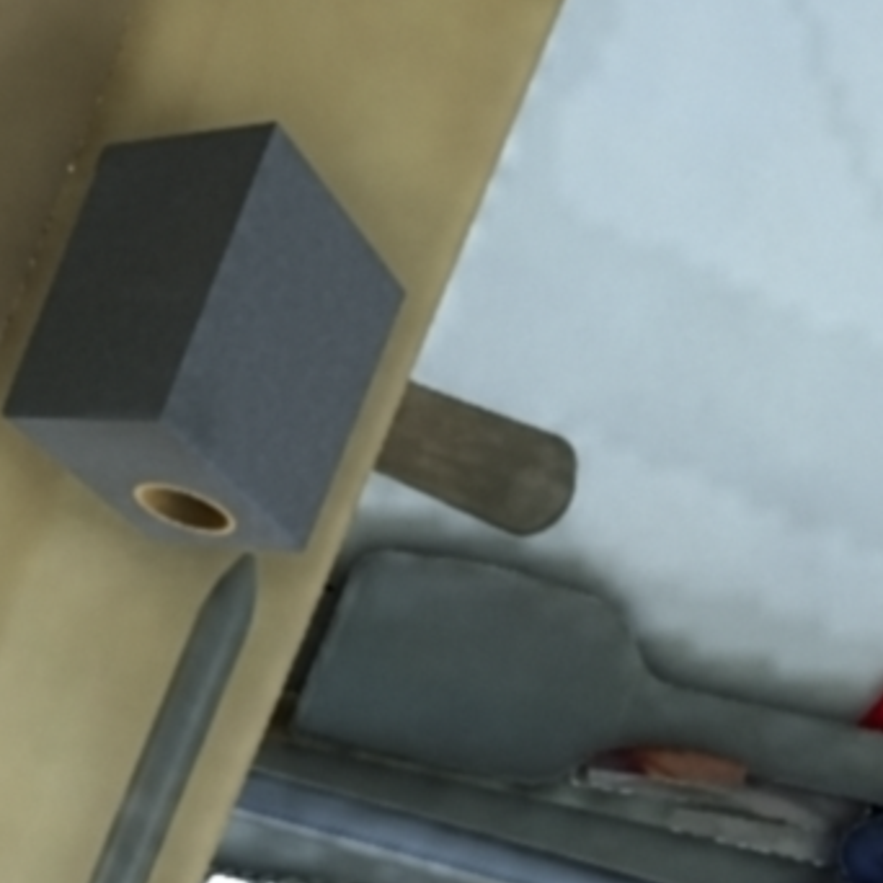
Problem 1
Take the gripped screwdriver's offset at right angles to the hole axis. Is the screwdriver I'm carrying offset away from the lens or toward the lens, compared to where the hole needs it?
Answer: It's offset toward the lens.
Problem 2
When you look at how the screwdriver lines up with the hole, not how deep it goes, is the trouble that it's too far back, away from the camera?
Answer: No
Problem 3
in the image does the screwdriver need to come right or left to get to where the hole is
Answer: left
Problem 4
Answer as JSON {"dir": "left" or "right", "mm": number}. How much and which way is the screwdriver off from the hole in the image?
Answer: {"dir": "right", "mm": 9.4}
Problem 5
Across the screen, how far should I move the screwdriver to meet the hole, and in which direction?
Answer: 9.4 mm to the left
